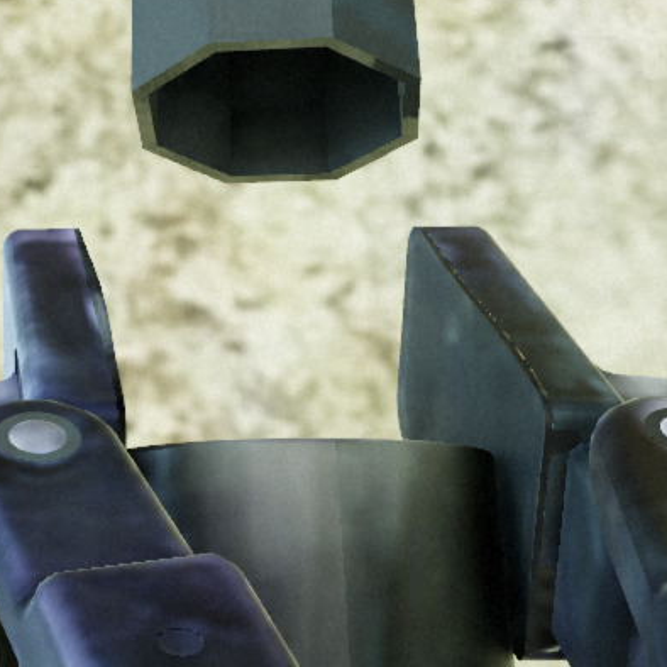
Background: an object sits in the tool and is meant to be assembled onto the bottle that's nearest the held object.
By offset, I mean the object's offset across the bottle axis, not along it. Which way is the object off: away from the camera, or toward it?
away
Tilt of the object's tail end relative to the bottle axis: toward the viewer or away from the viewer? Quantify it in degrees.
15° away
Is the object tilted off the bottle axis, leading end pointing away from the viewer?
no
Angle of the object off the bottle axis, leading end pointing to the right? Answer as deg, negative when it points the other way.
-1
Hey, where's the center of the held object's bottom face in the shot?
[289, 457]
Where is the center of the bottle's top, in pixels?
[275, 115]
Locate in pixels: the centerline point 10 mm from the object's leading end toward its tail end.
[297, 583]
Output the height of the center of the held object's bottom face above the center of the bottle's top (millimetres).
31.0
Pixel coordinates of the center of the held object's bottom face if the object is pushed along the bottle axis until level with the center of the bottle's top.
[276, 133]
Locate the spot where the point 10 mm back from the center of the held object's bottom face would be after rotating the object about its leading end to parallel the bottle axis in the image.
[294, 578]
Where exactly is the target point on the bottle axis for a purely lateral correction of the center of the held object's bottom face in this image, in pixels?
[288, 443]
